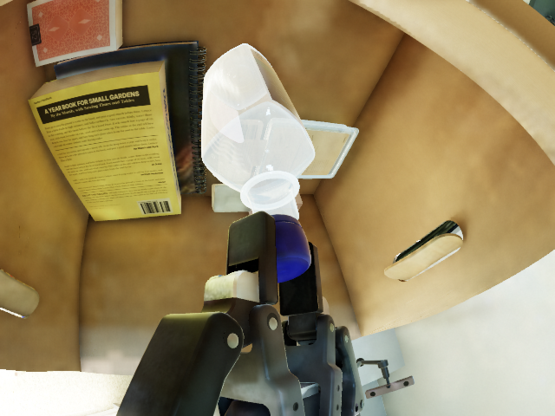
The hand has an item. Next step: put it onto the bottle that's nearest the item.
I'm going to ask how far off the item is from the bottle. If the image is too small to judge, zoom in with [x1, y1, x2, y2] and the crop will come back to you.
[220, 210, 320, 310]
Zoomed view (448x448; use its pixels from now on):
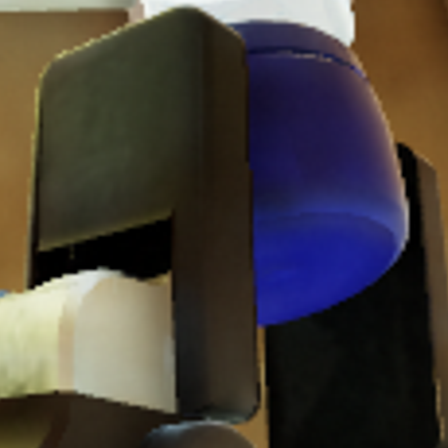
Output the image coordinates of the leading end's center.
(230, 102)
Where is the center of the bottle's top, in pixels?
(258, 49)
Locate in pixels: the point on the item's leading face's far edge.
(249, 167)
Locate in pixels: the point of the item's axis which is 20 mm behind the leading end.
(270, 258)
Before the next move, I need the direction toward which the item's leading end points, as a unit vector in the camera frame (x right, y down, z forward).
[-0.21, -0.74, 0.64]
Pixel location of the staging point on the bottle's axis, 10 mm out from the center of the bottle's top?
(278, 126)
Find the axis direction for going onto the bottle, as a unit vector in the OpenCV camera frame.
[-0.22, -0.81, 0.54]
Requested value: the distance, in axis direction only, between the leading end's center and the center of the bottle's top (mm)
5.3 mm
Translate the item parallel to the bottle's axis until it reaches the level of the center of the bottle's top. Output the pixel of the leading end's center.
(221, 62)
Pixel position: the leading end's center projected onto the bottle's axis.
(269, 89)
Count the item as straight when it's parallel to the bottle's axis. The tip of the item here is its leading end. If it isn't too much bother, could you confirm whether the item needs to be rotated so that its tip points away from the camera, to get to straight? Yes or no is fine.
No
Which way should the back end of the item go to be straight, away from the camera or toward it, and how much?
Away from the camera, 7 degrees.
